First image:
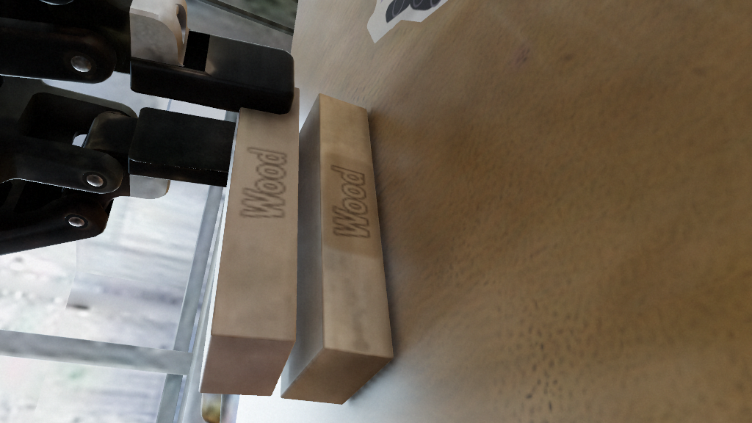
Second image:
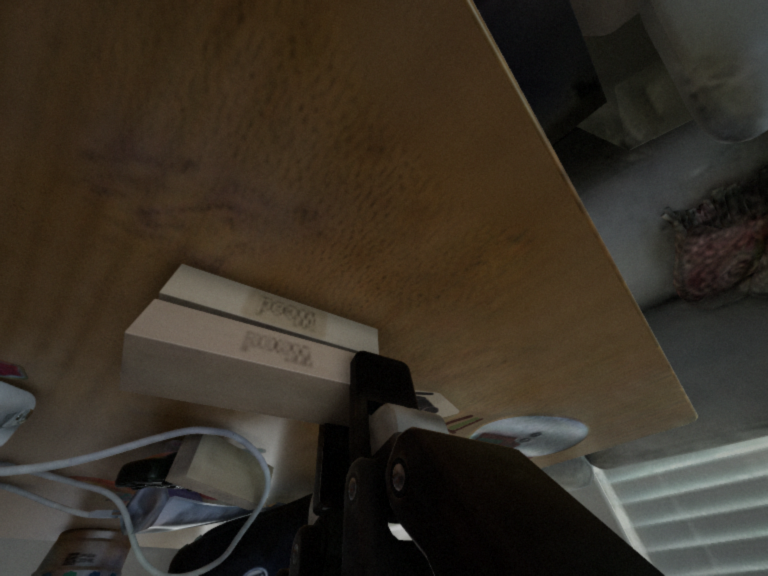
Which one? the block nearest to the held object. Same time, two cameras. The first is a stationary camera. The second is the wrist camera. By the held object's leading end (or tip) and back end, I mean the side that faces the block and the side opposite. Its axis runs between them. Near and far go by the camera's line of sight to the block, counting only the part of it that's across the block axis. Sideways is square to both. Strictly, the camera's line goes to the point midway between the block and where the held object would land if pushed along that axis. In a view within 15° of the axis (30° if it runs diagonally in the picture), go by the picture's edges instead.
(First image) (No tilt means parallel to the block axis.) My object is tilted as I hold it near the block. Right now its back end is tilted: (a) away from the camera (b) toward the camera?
a
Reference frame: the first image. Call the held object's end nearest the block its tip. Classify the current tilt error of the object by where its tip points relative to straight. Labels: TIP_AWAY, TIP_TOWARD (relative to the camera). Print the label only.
TIP_TOWARD
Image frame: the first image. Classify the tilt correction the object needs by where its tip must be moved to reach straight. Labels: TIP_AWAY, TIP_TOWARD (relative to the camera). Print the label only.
TIP_AWAY
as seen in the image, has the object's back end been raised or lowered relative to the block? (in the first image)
it's been lowered.
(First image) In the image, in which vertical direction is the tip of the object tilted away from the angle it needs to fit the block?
Up
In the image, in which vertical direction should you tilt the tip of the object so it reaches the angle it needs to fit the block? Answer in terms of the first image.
Down
